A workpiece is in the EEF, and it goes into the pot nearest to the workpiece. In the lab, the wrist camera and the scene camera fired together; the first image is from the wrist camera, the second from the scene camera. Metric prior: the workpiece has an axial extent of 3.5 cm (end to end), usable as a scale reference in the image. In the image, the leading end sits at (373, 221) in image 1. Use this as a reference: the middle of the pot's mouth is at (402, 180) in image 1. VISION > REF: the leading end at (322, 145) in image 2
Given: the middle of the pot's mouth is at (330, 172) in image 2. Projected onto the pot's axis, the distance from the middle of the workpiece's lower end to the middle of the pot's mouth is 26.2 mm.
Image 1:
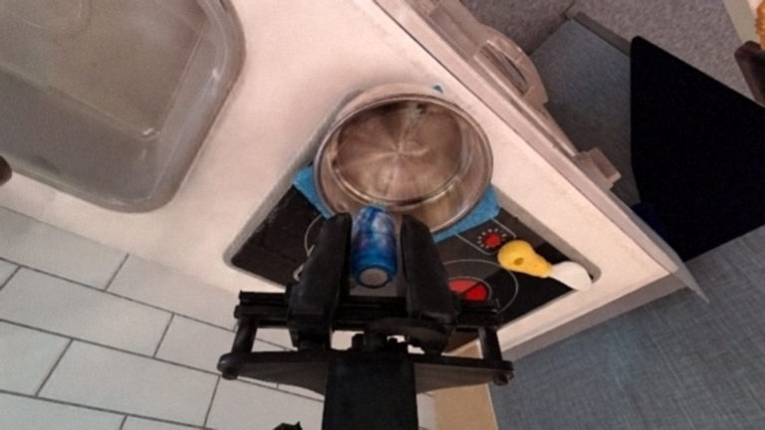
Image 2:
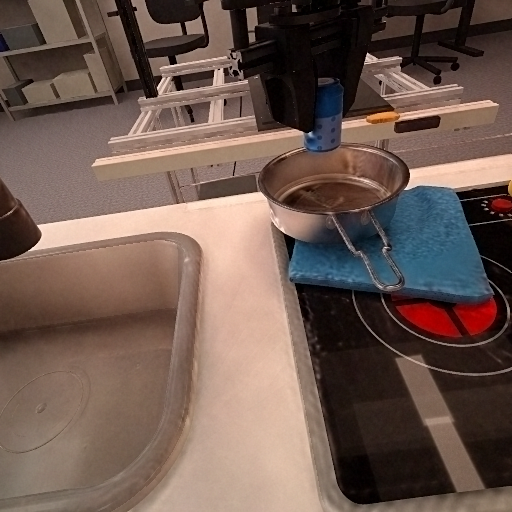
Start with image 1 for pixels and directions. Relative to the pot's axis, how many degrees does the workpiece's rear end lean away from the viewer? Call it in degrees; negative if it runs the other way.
1

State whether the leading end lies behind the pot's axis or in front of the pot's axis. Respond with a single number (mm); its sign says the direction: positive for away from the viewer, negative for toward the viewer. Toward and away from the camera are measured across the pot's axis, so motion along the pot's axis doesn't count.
5.2

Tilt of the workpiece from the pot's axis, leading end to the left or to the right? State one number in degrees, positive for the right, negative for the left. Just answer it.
0
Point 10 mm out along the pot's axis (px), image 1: (403, 191)
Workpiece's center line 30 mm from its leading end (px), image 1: (373, 269)
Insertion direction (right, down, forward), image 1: [-0.02, -0.68, 0.73]
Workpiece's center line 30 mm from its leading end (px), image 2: (322, 90)
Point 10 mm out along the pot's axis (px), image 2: (330, 158)
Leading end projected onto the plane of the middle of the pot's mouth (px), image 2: (322, 184)
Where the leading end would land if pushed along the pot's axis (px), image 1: (373, 188)
